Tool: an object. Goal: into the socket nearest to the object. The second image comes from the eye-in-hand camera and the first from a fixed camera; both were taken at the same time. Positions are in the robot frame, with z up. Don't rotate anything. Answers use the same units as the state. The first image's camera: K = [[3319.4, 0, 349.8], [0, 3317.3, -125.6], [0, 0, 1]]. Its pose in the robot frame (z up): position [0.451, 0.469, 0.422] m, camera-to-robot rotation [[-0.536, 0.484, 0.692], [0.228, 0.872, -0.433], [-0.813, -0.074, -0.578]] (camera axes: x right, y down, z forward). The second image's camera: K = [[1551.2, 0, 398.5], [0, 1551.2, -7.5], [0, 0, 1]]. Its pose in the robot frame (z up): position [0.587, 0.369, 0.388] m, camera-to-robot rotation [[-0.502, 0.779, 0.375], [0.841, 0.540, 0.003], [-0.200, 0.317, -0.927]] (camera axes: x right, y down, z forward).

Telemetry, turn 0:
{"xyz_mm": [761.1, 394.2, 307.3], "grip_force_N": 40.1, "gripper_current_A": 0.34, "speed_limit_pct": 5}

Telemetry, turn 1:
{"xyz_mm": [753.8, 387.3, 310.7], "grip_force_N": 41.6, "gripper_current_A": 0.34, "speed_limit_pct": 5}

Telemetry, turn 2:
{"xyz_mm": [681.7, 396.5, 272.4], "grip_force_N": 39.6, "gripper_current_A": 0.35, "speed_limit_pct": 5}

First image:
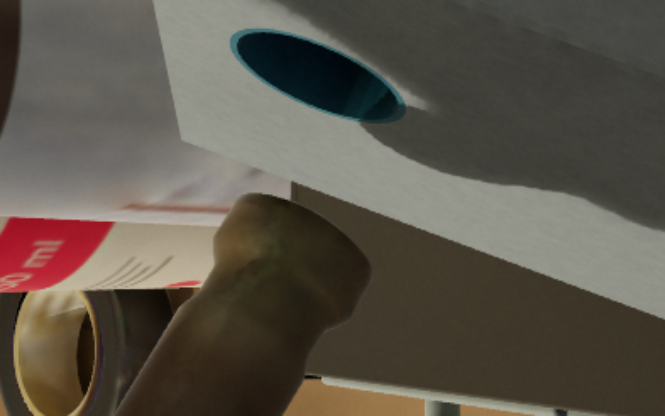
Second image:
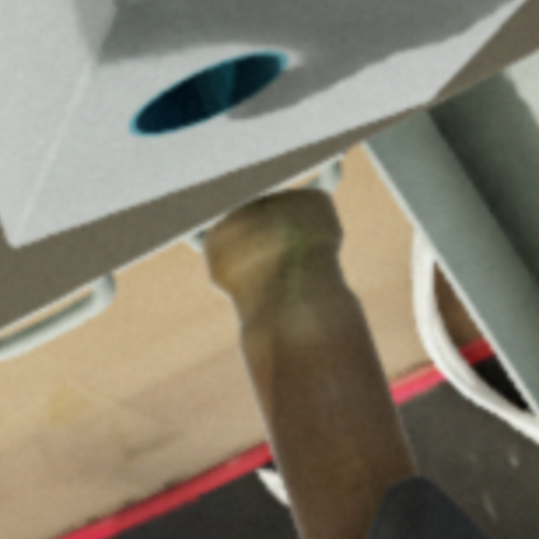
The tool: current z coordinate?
272.4
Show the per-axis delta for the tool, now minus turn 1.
[-72.1, 9.2, -38.3]
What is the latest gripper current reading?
0.35 A
